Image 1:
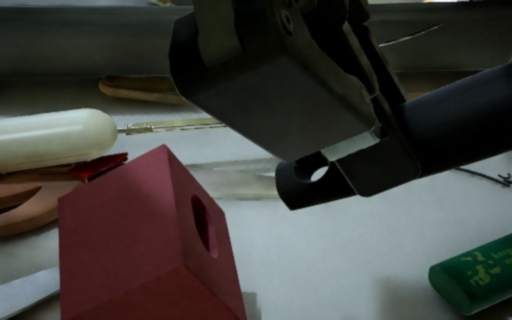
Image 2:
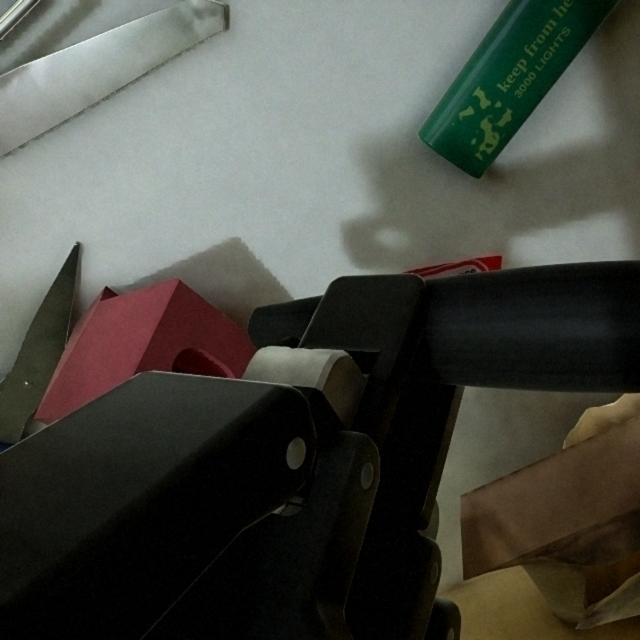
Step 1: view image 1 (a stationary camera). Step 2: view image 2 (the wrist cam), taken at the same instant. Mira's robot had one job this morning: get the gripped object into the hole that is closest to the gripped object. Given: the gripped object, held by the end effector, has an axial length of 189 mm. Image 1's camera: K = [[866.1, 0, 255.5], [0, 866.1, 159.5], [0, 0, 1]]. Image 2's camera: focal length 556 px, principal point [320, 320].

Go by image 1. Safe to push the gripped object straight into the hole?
No. Tilt the gripped object's rear end 6° up in the image and 7° away from the camera, pivoting on its leading end. Shift the gripped object 10.3 mm toward the camera. Then slide it straight in.
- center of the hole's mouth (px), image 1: [204, 225]
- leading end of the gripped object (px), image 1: [281, 187]
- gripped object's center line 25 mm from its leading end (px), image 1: [348, 163]
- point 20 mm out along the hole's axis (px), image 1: [256, 199]
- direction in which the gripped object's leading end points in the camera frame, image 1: [-0.89, 0.33, 0.33]
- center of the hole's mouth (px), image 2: [206, 381]
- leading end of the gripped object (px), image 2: [264, 336]
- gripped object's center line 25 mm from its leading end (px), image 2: [349, 334]
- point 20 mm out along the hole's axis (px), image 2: [254, 376]
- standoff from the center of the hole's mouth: 27.3 mm
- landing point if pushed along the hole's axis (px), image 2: [198, 347]
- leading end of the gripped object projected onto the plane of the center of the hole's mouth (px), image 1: [211, 221]
